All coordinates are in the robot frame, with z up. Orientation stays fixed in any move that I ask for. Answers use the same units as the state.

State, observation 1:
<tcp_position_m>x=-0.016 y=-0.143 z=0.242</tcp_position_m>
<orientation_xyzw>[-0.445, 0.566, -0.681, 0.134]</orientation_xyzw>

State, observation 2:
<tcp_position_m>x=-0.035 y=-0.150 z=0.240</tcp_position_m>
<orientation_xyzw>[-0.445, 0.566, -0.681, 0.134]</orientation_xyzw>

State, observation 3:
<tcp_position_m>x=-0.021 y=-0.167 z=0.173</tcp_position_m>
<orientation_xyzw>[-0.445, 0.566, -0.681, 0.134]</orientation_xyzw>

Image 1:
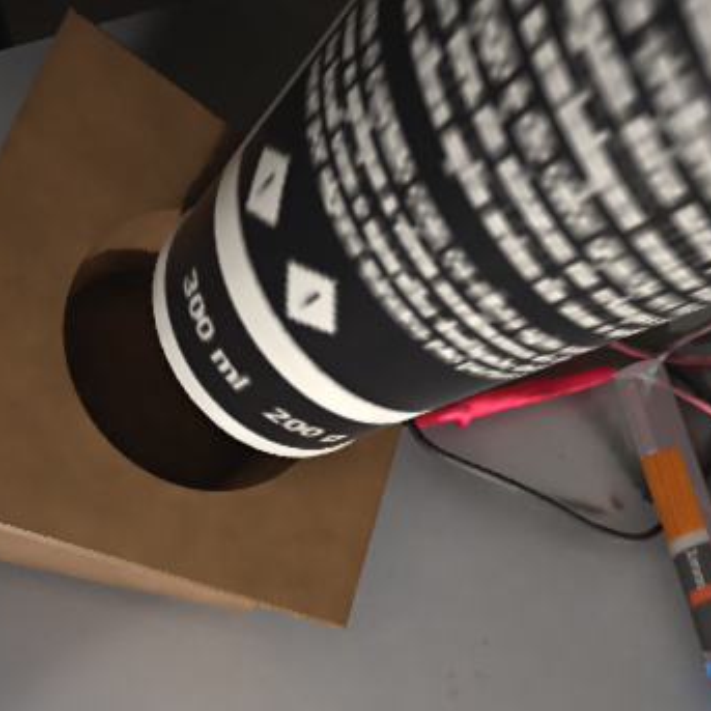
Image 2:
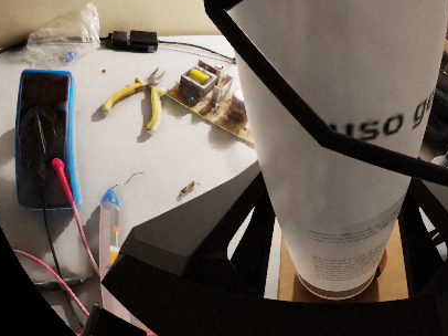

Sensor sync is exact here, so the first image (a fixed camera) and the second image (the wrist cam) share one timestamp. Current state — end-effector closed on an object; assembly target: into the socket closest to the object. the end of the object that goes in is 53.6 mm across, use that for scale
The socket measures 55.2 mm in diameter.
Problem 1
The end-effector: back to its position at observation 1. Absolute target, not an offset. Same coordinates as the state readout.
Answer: x=-0.016 y=-0.143 z=0.242

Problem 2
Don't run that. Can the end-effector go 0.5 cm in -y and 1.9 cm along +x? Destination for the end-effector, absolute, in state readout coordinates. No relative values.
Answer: x=-0.002 y=-0.172 z=0.173
